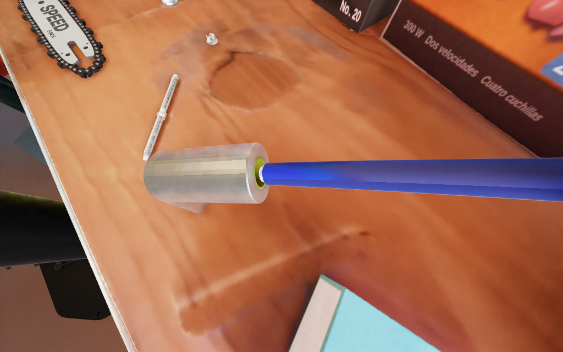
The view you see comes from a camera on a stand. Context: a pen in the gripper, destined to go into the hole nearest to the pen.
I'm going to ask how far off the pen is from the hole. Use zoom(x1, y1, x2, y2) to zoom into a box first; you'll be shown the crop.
zoom(230, 130, 350, 250)
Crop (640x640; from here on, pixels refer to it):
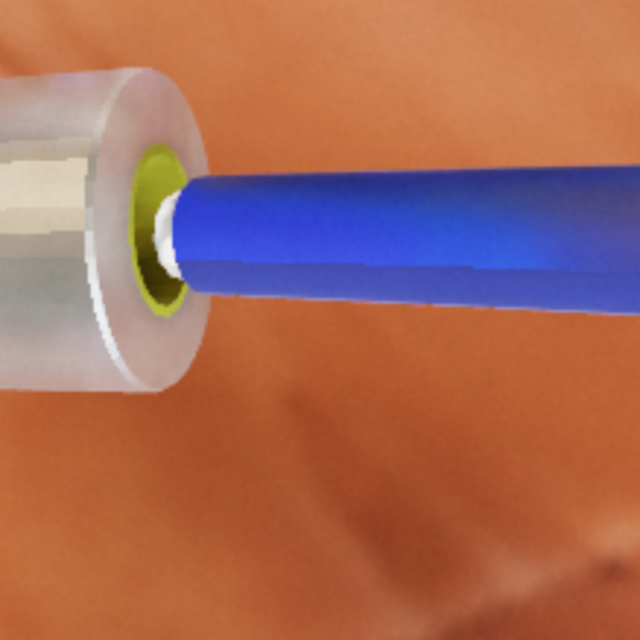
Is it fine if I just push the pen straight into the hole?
No. Swing the pen's rear end 2° toward the top of the picture and 14° further from the camera, pivoting on its leading end. Move the pen 5 mm further from the camera. Then push it straight in.
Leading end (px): (178, 234)
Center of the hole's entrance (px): (164, 229)
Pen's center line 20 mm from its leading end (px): (416, 239)
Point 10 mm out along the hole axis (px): (275, 226)
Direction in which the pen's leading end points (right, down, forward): [-0.88, -0.02, 0.48]
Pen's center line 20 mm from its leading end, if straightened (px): (430, 227)
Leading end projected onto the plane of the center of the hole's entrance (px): (139, 235)
